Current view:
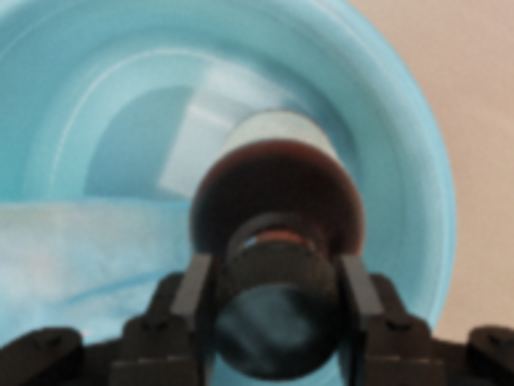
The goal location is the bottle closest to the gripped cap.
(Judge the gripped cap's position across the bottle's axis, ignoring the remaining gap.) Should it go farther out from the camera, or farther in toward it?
Farther out from the camera, 5.3 mm.

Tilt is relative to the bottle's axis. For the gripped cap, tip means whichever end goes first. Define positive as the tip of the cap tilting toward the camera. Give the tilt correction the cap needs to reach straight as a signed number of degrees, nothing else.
-14
